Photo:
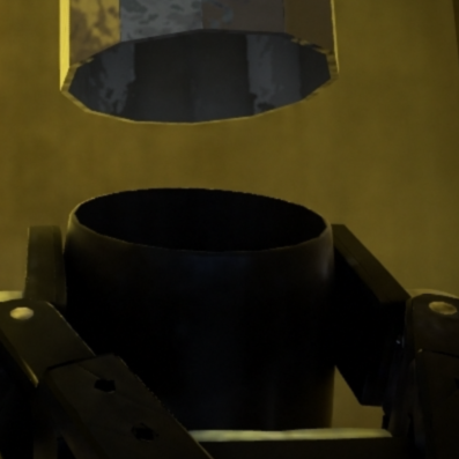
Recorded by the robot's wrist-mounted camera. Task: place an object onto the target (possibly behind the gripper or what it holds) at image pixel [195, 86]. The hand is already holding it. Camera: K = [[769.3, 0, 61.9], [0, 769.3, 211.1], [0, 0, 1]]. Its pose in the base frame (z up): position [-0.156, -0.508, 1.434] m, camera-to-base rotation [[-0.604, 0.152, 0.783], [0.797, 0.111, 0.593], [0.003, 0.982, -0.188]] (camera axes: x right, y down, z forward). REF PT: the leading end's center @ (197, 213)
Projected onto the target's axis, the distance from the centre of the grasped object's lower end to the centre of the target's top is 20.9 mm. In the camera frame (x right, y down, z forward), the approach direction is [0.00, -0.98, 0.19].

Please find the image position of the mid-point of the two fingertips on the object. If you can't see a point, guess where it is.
(178, 261)
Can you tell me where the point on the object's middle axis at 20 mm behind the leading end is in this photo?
(193, 307)
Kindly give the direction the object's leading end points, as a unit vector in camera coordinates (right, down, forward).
[0.00, -0.97, -0.26]
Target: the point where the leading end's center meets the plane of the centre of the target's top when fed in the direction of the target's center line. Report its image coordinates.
(193, 113)
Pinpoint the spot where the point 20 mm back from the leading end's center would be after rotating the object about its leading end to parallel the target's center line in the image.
(201, 315)
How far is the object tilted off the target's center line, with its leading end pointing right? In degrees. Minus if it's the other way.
5
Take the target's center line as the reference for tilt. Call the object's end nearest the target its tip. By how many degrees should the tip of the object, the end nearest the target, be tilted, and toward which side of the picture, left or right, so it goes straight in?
5° to the left
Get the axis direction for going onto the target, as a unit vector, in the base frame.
[0.00, 0.00, -1.00]
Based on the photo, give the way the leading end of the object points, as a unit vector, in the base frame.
[-0.35, -0.26, -0.90]
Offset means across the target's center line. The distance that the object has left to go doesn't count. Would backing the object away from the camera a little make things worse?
Yes
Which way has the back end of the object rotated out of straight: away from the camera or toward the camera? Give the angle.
Away from the camera, 25°
